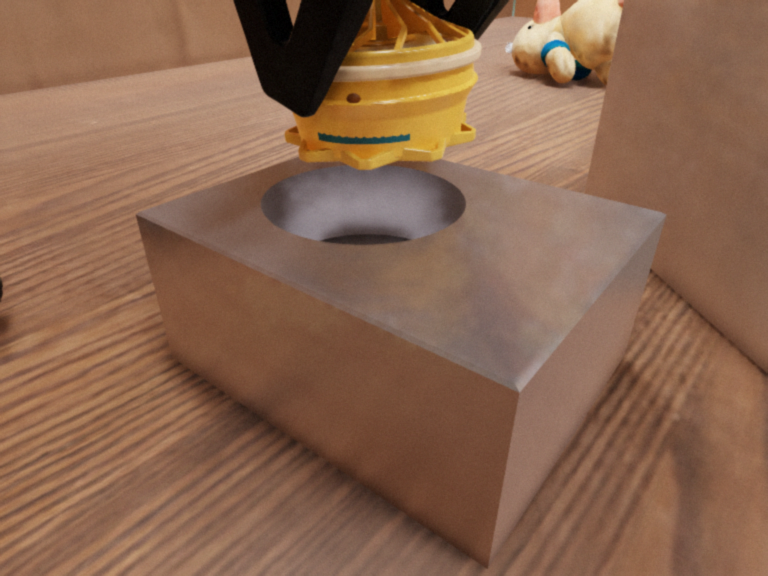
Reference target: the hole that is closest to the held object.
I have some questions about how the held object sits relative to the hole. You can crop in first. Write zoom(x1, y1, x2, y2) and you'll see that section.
zoom(140, 0, 550, 410)
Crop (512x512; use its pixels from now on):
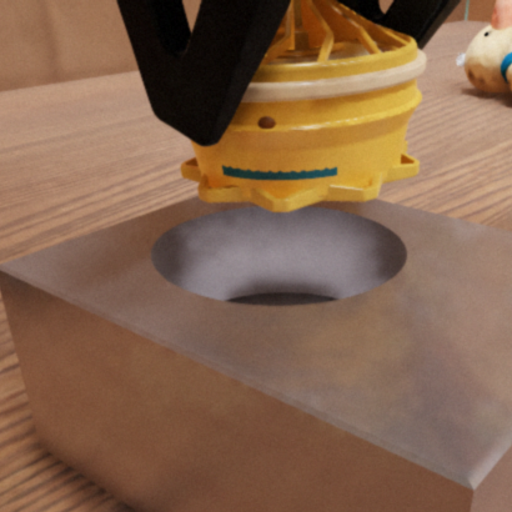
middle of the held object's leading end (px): [300, 170]
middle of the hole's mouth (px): [279, 247]
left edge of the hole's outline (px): [151, 247]
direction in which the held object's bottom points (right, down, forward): [0.06, 0.84, 0.54]
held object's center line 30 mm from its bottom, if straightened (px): [300, 15]
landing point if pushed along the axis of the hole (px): [300, 224]
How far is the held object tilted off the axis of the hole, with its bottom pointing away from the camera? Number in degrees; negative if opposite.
1
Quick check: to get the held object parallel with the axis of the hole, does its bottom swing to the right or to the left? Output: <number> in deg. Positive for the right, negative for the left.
-4
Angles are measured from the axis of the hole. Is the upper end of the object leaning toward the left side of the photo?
Yes
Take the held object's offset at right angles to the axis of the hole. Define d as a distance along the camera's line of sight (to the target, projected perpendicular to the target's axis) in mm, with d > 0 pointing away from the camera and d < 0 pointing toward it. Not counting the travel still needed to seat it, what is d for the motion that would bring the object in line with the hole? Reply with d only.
-13
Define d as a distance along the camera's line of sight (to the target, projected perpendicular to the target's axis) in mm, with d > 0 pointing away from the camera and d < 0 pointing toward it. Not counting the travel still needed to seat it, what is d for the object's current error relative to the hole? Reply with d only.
13
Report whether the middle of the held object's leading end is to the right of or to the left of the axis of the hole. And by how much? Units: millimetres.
right, 5 mm
